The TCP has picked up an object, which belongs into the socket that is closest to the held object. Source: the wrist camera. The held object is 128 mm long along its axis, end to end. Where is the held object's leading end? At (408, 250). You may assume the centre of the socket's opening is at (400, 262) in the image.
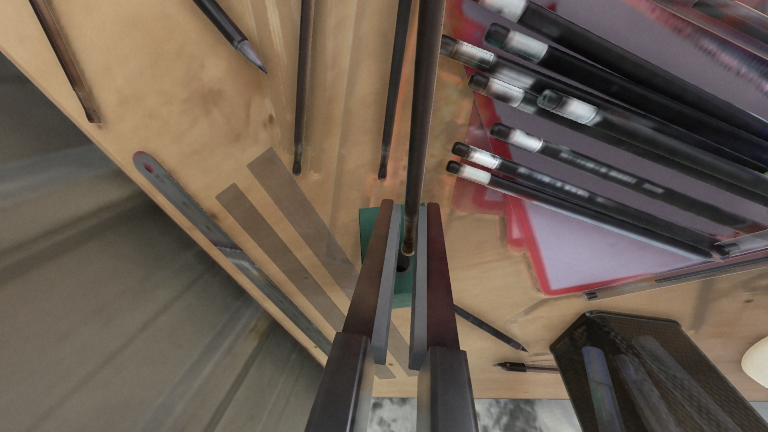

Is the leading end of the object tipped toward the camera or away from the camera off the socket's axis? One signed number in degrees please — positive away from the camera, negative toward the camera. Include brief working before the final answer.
If it were straight, the object would be seen about 24° from end-on
It's seen about 41° from end-on
Its tail end leans 41 - 24 = 17° away from the camera, so its leading end points toward the camera
Answer: -17

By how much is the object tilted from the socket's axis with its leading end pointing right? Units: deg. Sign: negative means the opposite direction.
3

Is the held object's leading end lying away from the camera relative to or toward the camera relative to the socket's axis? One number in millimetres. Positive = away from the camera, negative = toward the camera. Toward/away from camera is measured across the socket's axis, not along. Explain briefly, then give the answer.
Leading end at (408, 250), socket at (400, 262)
Gap along the axis ≈ 9.7 mm
Pushed straight in, it lands at (406, 258)
Its miss has a component of 4.7 px away from the camera
Scale that way ≈ 2.0 px/mm
Offset = 4.7 / 2.0 = 2.4 mm
Answer: 2.4

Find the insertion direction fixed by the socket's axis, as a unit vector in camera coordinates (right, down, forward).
[0.02, 0.53, 0.85]

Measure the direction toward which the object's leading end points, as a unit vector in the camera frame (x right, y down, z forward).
[0.01, 0.76, 0.65]

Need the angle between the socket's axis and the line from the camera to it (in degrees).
20
